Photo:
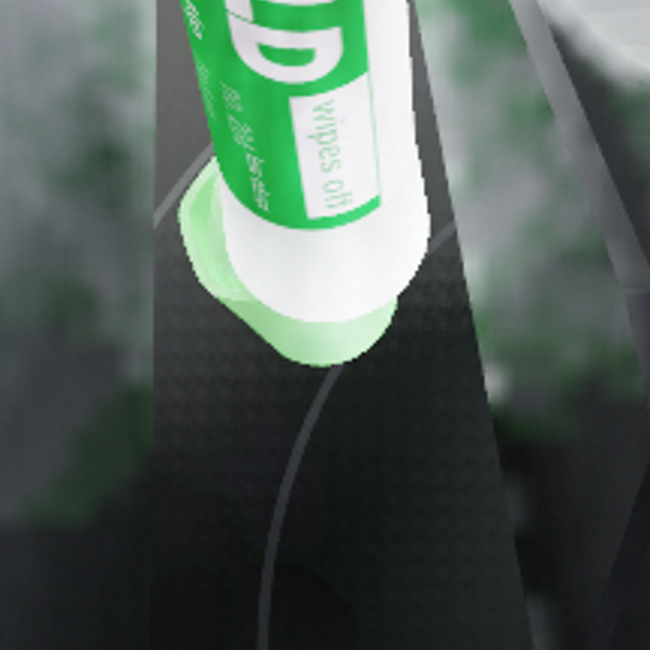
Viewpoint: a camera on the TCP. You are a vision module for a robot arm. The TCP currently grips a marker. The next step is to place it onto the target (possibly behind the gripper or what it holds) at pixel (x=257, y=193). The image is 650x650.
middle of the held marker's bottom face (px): (326,227)
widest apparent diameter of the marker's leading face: 203 px
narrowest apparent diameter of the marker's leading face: 186 px
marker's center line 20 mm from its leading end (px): (313,132)
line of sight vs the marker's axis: 24.2°
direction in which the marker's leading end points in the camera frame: [0.05, 0.53, 0.85]
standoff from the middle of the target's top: 3.4 mm
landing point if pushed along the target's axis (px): (335,241)
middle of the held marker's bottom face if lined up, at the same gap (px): (248,179)
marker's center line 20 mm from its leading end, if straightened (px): (272,140)

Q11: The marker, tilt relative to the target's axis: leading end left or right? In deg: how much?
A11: 10.2° left

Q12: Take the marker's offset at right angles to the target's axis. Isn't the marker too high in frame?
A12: No

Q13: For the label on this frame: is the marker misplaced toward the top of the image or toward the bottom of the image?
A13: Bottom

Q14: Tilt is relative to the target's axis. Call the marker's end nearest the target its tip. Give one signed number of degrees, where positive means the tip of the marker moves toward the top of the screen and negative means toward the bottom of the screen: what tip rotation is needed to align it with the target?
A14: 1.7

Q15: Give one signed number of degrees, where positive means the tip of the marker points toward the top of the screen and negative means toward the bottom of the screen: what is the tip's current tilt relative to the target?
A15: -1.7
